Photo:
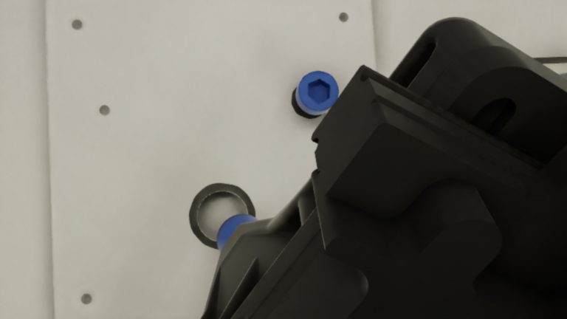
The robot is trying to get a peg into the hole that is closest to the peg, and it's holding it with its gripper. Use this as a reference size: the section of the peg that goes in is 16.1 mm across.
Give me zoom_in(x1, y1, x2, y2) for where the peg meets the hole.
zoom_in(140, 149, 310, 319)
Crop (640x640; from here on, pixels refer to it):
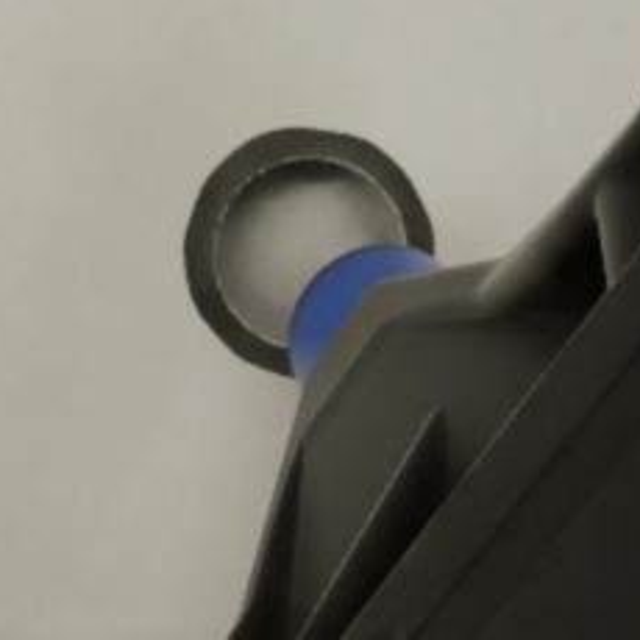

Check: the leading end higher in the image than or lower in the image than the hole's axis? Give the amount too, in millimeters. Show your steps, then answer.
Leading end at (379, 334), hole at (310, 253)
Gap along the axis ≈ 5.7 mm
Pushed straight in, it lands at (377, 331)
Its miss has a component of 78.7 px toward the bottom of the picture
Scale that way ≈ 11.42 px/mm
Offset = 78.7 / 11.42 = 6.9 mm
So: lower, 6.9 mm

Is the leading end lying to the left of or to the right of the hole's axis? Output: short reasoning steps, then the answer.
Leading end at (379, 334), hole at (310, 253)
Gap along the axis ≈ 5.7 mm
Pushed straight in, it lands at (377, 331)
Its miss has a component of 67.3 px to the right
Scale that way ≈ 11.39 px/mm
Offset = 67.3 / 11.39 = 5.9 mm
So: right

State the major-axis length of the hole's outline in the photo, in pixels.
197 px

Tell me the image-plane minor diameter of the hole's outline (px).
192 px

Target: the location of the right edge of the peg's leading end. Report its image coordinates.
(470, 328)

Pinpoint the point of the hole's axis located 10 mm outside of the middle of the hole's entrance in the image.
(311, 253)

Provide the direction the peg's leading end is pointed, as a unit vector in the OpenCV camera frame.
[-0.30, -0.14, 0.94]

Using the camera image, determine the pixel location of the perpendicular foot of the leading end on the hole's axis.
(310, 253)
